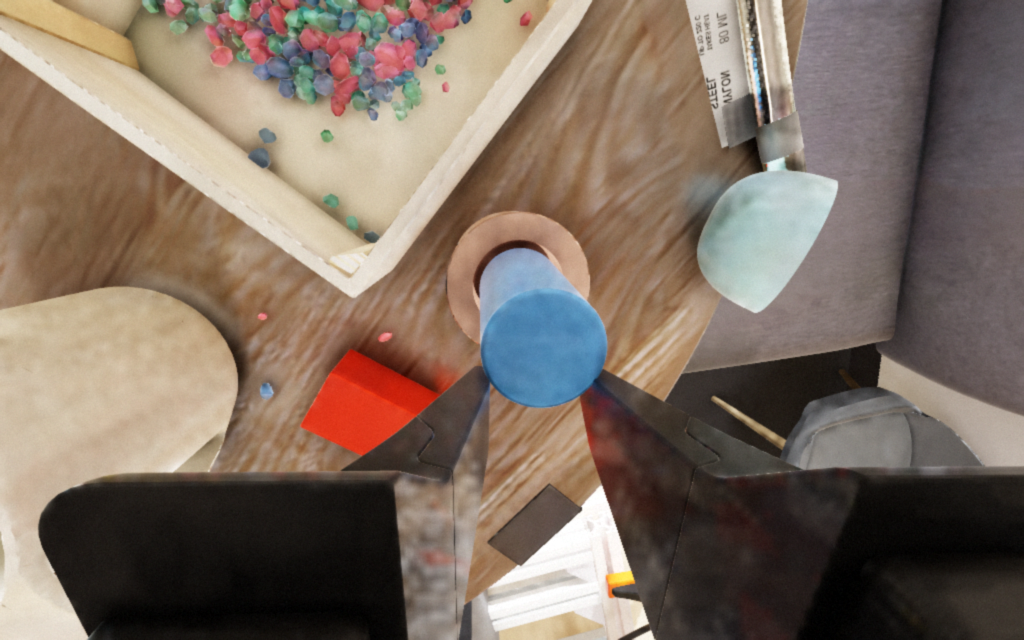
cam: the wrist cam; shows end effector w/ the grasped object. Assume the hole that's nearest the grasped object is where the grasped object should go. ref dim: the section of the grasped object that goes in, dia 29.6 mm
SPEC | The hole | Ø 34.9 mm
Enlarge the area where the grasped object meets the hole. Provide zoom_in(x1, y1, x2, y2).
zoom_in(470, 190, 660, 380)
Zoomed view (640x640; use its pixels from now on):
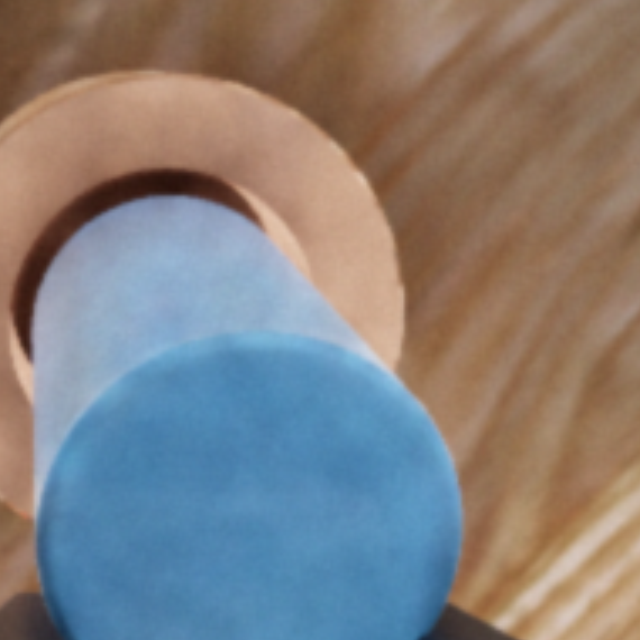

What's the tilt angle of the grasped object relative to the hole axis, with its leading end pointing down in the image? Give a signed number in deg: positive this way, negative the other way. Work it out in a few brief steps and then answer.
Leading end at [168, 330]
50 mm back along its center line: [234, 491]
If it were straight, that would be at [242, 455]
The difference has a component of 36.3 px down in the image
At about 12.91 px/mm, that's 36.3 / 12.91 = 2.8 mm
Its back end leans asin(2.8 / 50) = 3° that way, so its leading end points up in the image
Answer: -3

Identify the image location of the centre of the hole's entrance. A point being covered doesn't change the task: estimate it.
[165, 326]

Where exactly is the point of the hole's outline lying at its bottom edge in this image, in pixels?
[164, 475]

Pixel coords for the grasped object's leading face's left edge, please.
[32, 332]

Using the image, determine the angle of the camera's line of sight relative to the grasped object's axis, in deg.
15 degrees

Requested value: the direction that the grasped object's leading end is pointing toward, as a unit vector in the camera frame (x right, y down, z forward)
[-0.08, -0.31, 0.95]

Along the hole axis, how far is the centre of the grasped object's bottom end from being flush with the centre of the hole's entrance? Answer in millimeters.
Can't tell exactly when looking along the axis: about 0 to 10 mm. A look from the side would settle it.

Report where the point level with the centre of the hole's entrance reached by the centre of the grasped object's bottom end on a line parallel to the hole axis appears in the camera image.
[163, 323]
